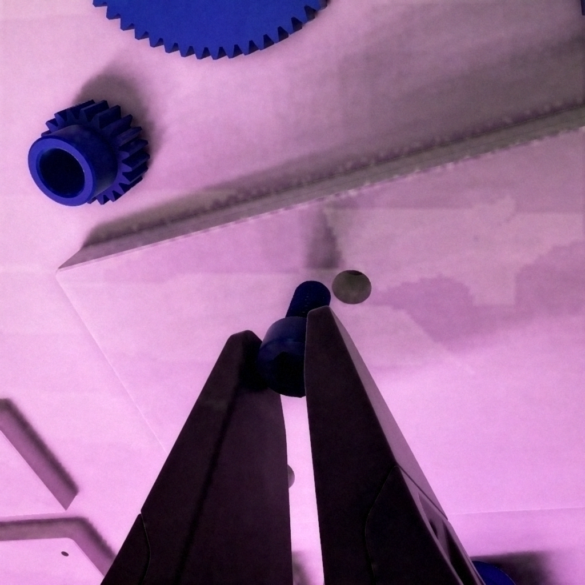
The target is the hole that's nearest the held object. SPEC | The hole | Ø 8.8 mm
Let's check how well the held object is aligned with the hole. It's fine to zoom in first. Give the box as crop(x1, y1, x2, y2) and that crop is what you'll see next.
crop(240, 230, 400, 390)
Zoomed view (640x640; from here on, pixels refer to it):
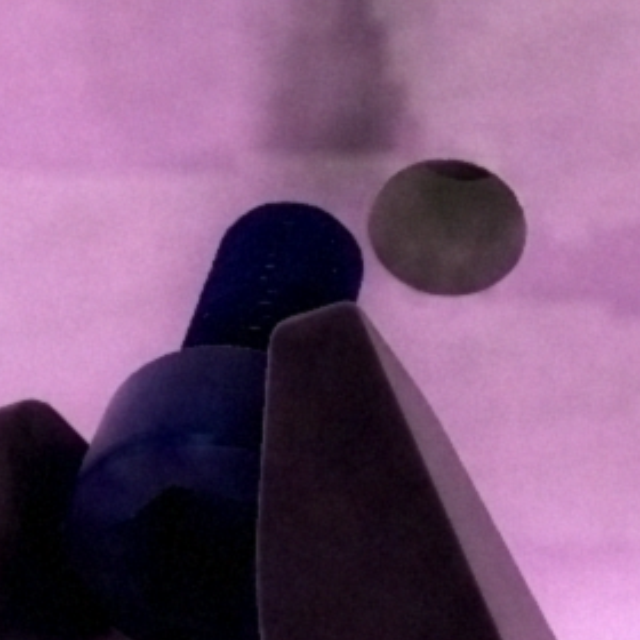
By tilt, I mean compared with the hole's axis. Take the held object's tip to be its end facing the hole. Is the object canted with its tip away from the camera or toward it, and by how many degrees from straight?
Tip away from the camera, 4°
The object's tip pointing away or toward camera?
away
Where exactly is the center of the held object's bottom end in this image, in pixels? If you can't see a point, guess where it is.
(291, 263)
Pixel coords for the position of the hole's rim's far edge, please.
(430, 293)
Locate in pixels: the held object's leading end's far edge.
(278, 325)
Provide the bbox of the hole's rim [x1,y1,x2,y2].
[370, 161, 524, 295]
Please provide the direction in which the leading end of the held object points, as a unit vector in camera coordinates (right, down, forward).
[0.19, -0.45, 0.87]
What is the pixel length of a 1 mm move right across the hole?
17.3
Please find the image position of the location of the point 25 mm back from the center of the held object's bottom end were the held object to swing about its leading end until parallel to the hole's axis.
(210, 544)
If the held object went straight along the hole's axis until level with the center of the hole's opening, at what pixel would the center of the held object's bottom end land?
(305, 215)
